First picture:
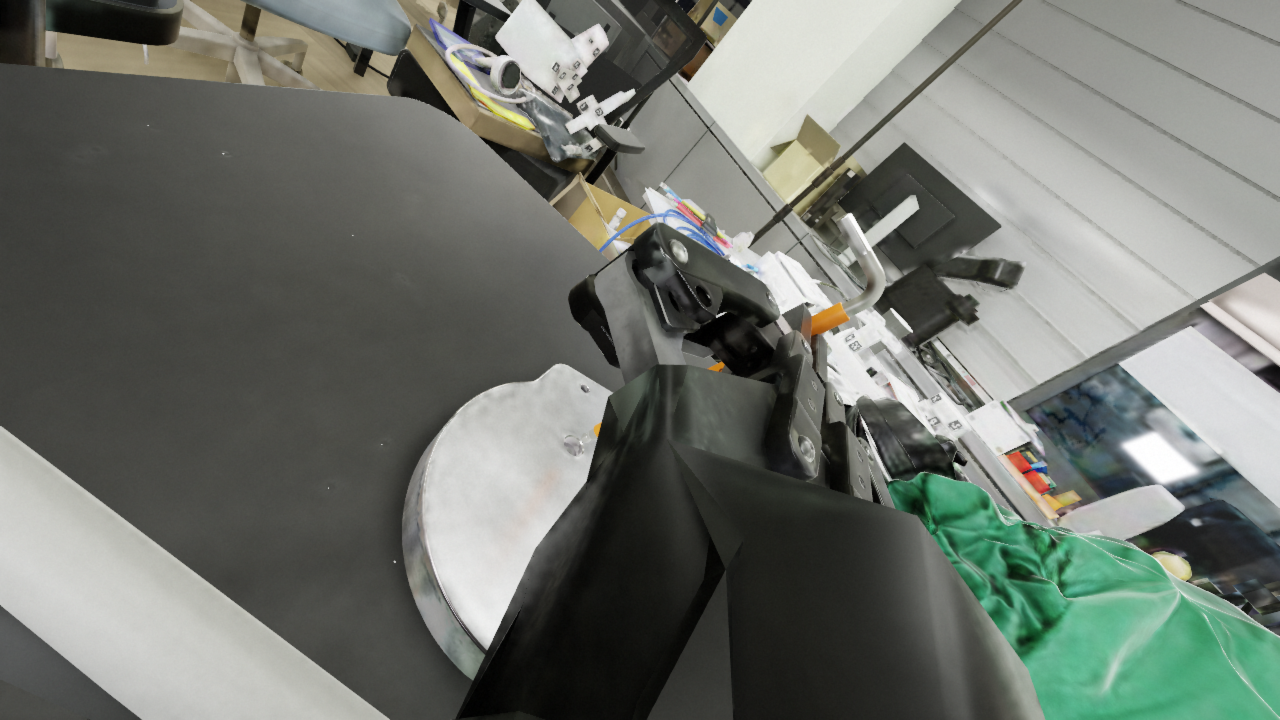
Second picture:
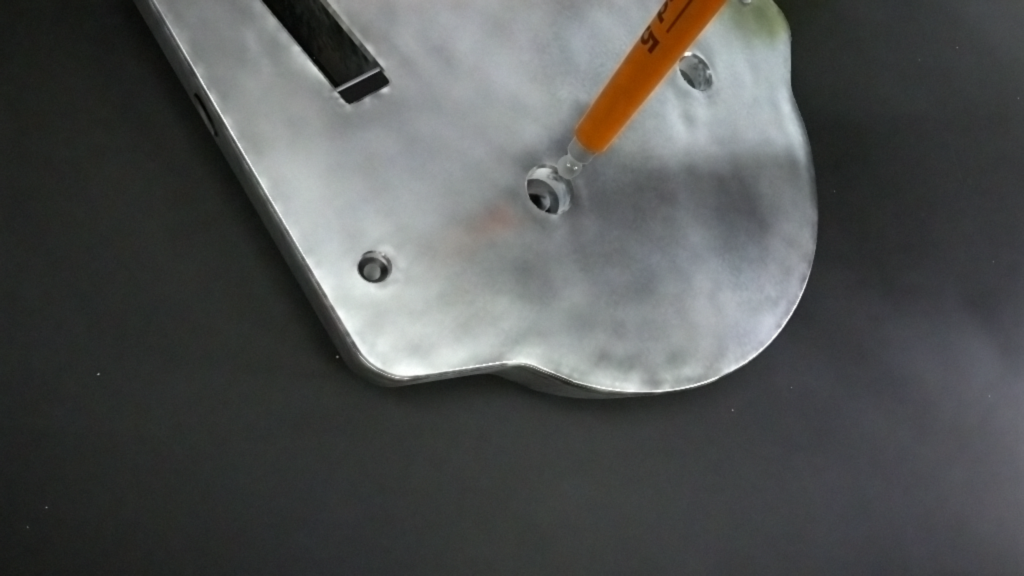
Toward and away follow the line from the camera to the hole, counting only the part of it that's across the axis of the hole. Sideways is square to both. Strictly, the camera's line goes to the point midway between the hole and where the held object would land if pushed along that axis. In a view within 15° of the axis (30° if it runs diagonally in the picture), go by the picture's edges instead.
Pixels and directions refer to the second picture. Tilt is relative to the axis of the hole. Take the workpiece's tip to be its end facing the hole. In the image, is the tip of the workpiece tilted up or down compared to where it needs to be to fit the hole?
down
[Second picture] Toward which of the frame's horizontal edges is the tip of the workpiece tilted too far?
Toward the bottom edge
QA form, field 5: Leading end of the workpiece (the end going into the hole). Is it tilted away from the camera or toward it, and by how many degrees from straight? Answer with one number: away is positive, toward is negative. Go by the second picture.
-9°
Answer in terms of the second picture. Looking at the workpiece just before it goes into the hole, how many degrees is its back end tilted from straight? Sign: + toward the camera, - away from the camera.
-9°
